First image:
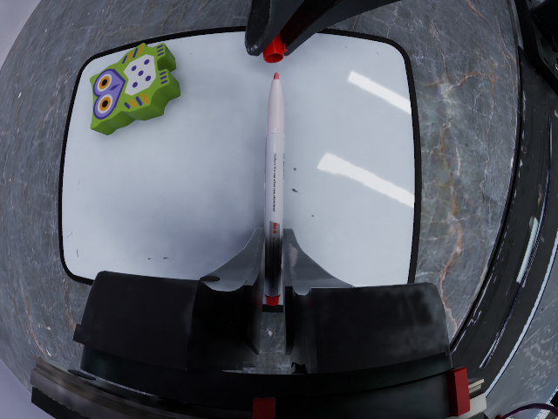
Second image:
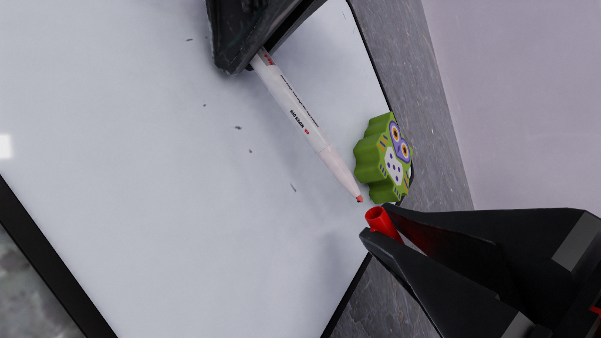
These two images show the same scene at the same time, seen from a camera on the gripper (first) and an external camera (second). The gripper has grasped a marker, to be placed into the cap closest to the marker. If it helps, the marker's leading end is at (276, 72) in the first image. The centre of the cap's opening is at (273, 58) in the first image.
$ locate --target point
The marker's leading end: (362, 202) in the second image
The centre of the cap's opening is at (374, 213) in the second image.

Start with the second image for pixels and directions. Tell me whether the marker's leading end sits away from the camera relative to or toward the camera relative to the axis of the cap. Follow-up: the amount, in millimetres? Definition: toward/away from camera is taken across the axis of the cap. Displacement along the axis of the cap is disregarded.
Away, 1.4 mm
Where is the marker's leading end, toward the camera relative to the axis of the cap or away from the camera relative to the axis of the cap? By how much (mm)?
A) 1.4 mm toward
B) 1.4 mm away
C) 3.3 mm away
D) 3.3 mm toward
B
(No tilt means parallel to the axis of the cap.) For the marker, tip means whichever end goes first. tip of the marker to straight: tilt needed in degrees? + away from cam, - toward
+16°
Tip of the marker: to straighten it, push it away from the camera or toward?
Away
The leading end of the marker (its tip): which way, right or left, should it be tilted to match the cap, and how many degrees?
Left, 5°
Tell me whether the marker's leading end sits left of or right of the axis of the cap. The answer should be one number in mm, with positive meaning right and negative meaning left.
-2.4
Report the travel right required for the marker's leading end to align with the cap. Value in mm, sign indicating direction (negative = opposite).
2.4
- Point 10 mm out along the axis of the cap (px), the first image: (276, 73)
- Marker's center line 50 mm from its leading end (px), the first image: (274, 166)
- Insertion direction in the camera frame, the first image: [-0.15, -0.99, -0.04]
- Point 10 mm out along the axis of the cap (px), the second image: (365, 197)
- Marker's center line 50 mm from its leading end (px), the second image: (302, 120)
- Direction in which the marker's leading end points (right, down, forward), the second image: [0.59, 0.81, 0.04]
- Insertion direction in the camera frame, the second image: [0.53, 0.79, 0.32]
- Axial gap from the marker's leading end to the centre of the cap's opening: 7.8 mm
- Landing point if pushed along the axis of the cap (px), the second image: (369, 213)
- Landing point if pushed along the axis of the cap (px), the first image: (274, 60)
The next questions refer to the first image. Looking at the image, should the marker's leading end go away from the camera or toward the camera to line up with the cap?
Toward
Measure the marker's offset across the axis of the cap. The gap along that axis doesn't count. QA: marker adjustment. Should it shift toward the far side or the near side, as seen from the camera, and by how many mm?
Near side, 2.8 mm
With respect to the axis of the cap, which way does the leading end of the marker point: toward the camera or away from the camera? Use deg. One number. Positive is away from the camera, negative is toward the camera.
-12
